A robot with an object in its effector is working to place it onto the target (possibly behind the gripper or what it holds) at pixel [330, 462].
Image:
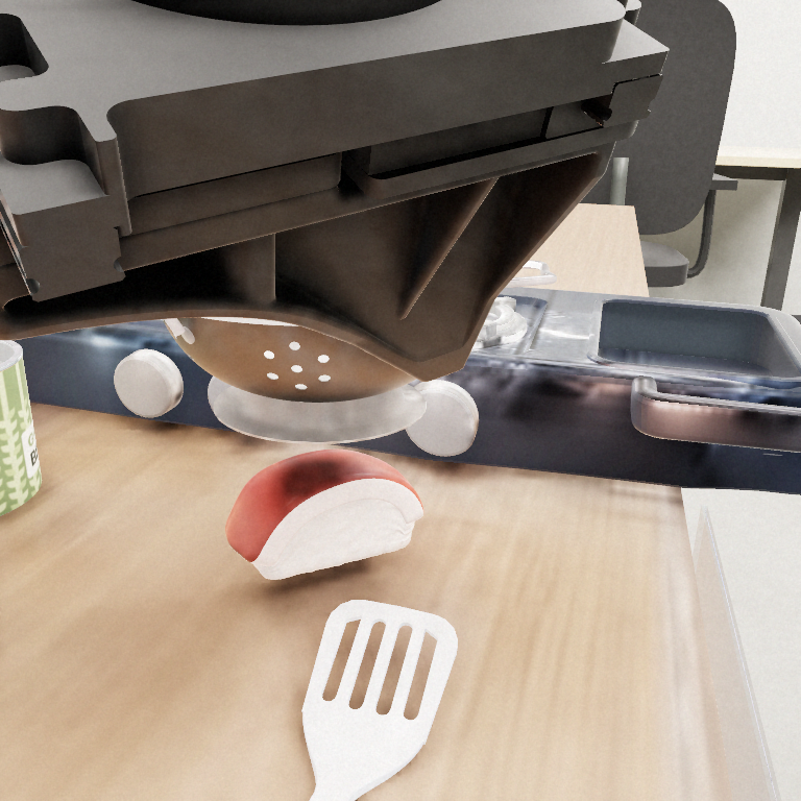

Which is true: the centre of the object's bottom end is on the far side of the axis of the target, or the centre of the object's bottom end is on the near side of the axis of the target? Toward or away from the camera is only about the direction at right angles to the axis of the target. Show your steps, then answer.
Leading end at (321, 404), target at (330, 462)
Gap along the axis ≈ 19.8 mm
Pushed straight on, it lands at (321, 467)
Its miss has a component of 4.7 px to the near side
Scale that way ≈ 1.41 px/mm
Offset = 4.7 / 1.41 = 3.3 mm
So: near side
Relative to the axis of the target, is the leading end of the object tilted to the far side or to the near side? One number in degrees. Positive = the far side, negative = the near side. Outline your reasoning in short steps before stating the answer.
If it were straight, the object would be seen about 69° from end-on
It's seen about 69° from end-on
Its top leans 69 - 69 = 0°
So: 0
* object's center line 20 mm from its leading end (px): (320, 337)
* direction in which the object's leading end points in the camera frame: [-0.02, 0.94, 0.35]
